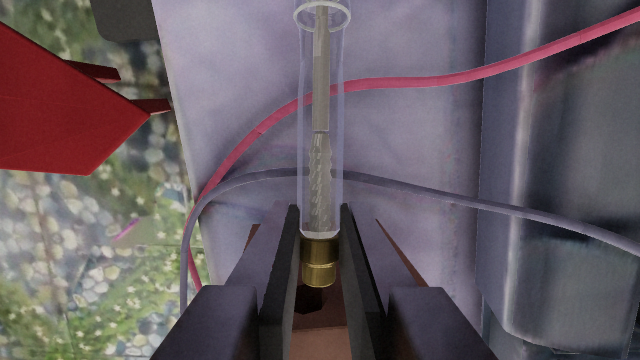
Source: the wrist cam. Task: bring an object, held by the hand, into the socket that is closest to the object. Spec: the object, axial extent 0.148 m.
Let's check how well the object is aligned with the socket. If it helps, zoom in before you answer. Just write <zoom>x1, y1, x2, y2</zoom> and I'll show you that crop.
<zoom>170, 50, 480, 360</zoom>
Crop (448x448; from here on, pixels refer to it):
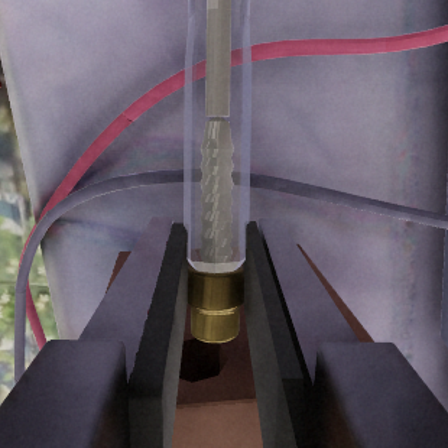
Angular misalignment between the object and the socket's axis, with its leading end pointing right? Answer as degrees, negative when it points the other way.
-1
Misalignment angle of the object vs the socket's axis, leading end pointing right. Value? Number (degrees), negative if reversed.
-1
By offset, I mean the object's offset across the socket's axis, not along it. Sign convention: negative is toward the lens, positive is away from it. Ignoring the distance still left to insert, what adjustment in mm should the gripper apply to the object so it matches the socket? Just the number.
4.8
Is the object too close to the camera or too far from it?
Too close
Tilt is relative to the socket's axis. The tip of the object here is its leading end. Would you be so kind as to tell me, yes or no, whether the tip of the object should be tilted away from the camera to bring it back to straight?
Yes
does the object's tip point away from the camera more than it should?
no
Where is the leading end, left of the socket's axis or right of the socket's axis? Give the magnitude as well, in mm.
Right, 3.9 mm
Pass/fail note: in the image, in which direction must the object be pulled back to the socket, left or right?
Left
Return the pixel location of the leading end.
(214, 335)
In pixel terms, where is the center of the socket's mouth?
(195, 358)
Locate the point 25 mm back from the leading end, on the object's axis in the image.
(216, 204)
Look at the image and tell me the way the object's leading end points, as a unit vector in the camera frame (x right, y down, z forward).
[-0.01, 1.00, 0.07]
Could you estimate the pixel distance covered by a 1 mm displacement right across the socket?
4.8
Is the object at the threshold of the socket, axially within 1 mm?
No
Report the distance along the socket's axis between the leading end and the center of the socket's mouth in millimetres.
8.6 mm
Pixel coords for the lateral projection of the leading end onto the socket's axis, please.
(194, 321)
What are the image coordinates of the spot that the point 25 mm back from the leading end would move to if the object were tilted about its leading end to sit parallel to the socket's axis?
(214, 210)
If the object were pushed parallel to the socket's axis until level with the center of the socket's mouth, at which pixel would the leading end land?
(215, 374)
